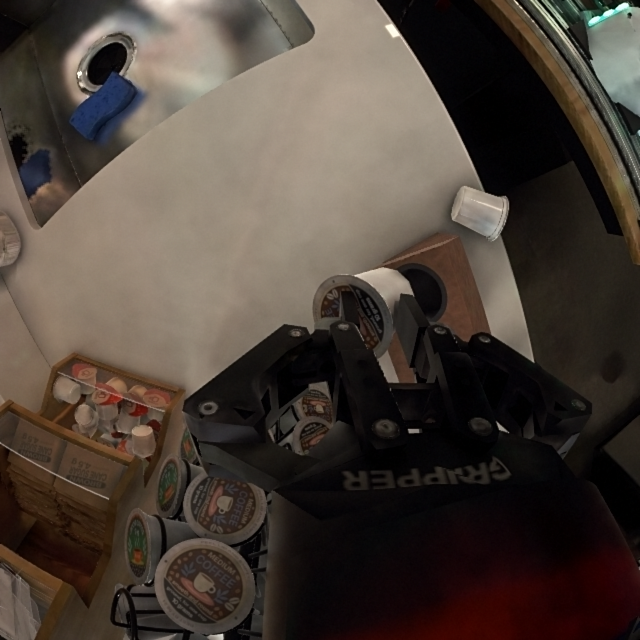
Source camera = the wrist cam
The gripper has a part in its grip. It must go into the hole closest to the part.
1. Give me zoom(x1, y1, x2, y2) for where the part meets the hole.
zoom(320, 160, 490, 330)
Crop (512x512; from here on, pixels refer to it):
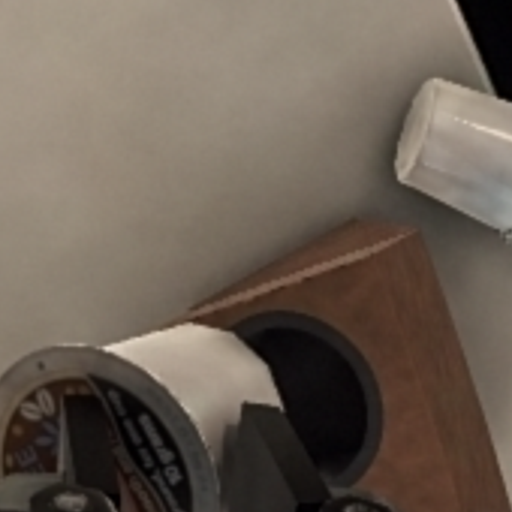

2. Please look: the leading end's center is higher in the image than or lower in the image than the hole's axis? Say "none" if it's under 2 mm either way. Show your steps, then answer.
Leading end at x=204, y=407, hole at x=288, y=409
Gap along the axis ≈ 61.8 mm
Pushed straight in, it lands at x=304, y=341
Its miss has a component of 70.5 px toward the top of the picture
Scale that way ≈ 3.55 px/mm
Offset = 70.5 / 3.55 = 19.9 mm
So: higher

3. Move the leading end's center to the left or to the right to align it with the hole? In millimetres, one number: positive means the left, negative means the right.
2.4

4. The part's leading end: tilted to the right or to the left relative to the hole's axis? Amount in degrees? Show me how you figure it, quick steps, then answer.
Leading end at x=204, y=407
30 mm back along its center line: x=134, y=454
If it were straight, that would be at x=135, y=453
The difference has a component of 1.5 px to the left
At about 4.81 px/mm, that's 1.5 / 4.81 = 0.3 mm
Its rear end leans asin(0.3 / 30) = 1° that way, so its leading end points to the right
So: right, 1°
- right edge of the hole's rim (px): x=366, y=429
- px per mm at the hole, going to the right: 3.5
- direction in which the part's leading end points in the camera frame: [0.60, -0.35, 0.72]
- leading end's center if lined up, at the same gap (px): x=187, y=489
